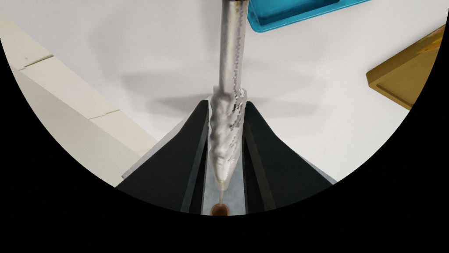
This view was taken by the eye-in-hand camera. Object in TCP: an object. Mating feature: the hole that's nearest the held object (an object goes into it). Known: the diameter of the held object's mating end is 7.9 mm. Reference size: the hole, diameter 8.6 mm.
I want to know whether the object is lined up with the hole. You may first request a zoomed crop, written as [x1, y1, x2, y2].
[160, 150, 260, 250]
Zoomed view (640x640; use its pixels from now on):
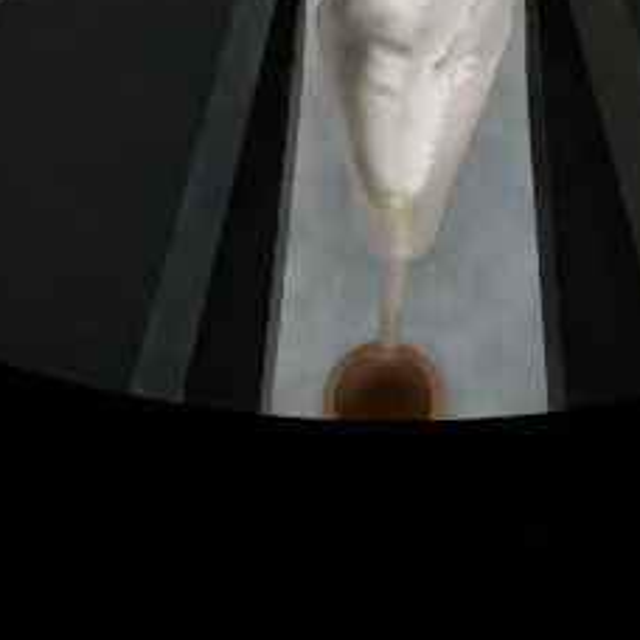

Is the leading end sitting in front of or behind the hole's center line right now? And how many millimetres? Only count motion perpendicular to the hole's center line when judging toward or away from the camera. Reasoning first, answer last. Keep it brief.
Leading end at (389, 338), hole at (383, 400)
Gap along the axis ≈ 2.2 mm
Pushed straight in, it lands at (388, 346)
Its miss has a component of 54.2 px away from the viewer
Scale that way ≈ 11.32 px/mm
Offset = 54.2 / 11.32 = 4.8 mm
Answer: Behind, 4.8 mm

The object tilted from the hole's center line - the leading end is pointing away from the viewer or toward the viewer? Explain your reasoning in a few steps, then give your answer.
Leading end at (389, 338)
30 mm back along its center line: (401, 142)
If it were straight, that would be at (397, 210)
The difference has a component of 70.7 px away from the viewer
At about 12.44 px/mm, that's 70.7 / 12.44 = 5.7 mm
Its tail end leans asin(5.7 / 30) = 11° that way, so its leading end points toward the viewer
Answer: Toward

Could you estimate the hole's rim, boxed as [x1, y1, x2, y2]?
[333, 352, 432, 450]

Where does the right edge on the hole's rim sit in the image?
(432, 403)

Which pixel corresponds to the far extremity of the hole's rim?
(386, 351)

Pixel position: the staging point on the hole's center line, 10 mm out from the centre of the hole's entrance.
(385, 365)

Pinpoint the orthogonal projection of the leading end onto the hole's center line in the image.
(383, 392)
